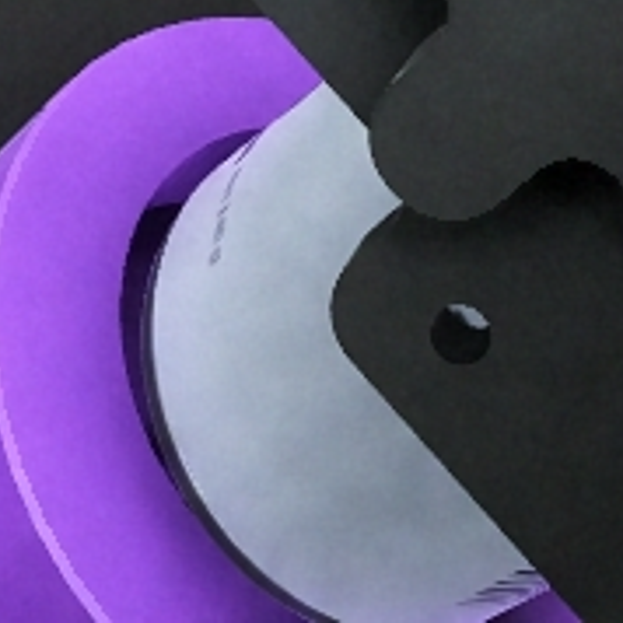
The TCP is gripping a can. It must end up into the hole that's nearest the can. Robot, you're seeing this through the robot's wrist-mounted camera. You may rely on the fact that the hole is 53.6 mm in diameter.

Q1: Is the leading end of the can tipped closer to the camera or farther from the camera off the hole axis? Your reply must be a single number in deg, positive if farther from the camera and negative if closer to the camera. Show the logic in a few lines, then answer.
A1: If it were straight, the can would be seen about 42° from end-on
It's seen about 42° from end-on
Its back end leans 42 - 42 = 0°
=> 0
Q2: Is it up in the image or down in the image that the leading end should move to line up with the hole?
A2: Up
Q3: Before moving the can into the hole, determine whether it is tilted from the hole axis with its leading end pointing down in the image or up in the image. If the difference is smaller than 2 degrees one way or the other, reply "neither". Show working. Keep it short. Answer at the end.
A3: Leading end at (352, 383)
10 mm back along its center line: (409, 345)
If it were straight, that would be at (408, 344)
The difference has a component of 1.8 px down in the image
At about 10.18 px/mm, that's 1.8 / 10.18 = 0.2 mm
Its back end leans asin(0.2 / 10) = 1° that way, so its leading end points up in the image
=> neither
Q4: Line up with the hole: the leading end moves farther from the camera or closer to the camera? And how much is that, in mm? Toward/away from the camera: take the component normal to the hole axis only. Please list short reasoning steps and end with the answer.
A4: Leading end at (352, 383), hole at (343, 355)
Gap along the axis ≈ 3.0 mm
Pushed straight in, it lands at (336, 395)
Its miss has a component of 27.5 px closer to the camera
Scale that way ≈ 7.29 px/mm
Offset = 27.5 / 7.29 = 3.8 mm
=> Farther, 3.8 mm
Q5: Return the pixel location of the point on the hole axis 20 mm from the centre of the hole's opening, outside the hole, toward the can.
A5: (454, 275)
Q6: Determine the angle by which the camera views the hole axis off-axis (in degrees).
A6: 42 degrees
